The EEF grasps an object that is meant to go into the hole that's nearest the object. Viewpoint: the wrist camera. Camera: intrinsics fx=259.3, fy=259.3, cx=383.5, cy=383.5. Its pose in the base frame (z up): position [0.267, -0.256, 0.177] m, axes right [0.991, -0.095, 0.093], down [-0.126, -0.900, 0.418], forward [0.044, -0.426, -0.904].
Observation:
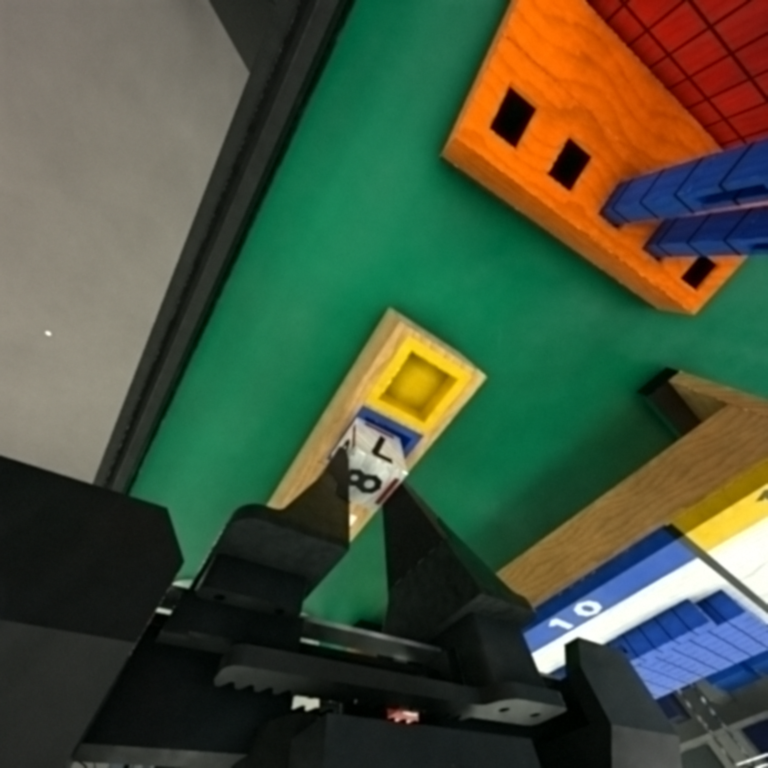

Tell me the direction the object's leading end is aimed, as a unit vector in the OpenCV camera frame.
[-0.08, -0.40, 0.91]

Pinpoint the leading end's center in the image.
(365, 445)

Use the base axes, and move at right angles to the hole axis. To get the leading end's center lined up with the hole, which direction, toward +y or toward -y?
-y

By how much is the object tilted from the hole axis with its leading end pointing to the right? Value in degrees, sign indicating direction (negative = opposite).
+0.6

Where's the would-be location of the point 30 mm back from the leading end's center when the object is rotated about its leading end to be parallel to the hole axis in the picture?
(367, 483)

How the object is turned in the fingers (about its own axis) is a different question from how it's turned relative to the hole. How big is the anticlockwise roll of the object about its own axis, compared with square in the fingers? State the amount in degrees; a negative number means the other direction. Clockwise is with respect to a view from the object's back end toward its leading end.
-0.4

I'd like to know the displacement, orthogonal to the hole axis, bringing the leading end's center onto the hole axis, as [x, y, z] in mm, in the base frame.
[5.4, -2.8, 0.0]

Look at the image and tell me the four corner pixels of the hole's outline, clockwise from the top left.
(366, 416), (411, 438), (383, 474), (339, 456)

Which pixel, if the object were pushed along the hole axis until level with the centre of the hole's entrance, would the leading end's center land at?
(365, 444)

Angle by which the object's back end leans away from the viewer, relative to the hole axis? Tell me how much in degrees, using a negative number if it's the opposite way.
-0.9

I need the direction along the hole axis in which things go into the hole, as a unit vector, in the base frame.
[0.00, 0.00, -1.00]

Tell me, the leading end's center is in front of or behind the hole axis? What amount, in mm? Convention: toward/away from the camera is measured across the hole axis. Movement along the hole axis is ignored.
in front, 2.5 mm

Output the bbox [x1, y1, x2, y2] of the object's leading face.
[331, 416, 399, 472]

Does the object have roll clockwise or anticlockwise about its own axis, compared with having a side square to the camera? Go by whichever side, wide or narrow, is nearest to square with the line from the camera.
clockwise

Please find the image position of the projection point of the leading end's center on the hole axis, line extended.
(375, 448)

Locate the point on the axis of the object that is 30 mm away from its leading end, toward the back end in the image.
(366, 483)

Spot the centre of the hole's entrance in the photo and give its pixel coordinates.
(375, 447)

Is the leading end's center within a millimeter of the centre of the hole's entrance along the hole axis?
yes

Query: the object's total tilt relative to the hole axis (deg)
1.1 deg

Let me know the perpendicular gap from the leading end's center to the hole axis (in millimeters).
6.1 mm
